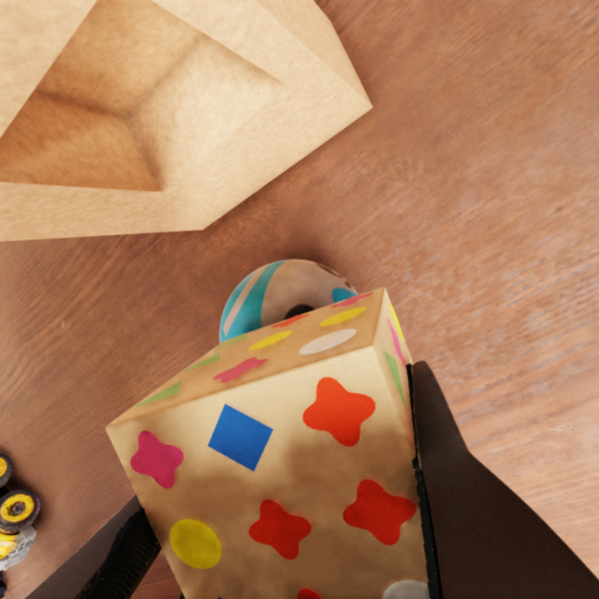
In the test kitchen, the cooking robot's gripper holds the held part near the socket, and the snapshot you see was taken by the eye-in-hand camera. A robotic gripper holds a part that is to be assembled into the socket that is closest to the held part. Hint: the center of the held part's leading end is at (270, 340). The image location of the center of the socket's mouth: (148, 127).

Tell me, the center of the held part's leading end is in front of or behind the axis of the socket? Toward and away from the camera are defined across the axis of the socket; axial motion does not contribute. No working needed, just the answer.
In front
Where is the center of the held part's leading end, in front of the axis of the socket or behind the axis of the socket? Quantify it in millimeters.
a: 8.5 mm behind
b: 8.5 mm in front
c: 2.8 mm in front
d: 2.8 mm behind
c
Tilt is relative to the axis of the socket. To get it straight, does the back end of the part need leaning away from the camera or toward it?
Toward the camera
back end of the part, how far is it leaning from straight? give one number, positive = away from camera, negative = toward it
+7°
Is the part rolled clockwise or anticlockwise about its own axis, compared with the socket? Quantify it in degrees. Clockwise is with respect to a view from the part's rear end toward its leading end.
Clockwise, 11°
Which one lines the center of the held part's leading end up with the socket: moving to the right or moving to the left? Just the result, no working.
Left
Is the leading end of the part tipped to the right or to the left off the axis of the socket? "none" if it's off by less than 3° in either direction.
Right
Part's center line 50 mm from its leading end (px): (342, 520)
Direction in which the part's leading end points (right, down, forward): [-0.36, -0.93, -0.10]
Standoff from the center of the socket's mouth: 61.0 mm
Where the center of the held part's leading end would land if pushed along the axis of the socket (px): (160, 115)
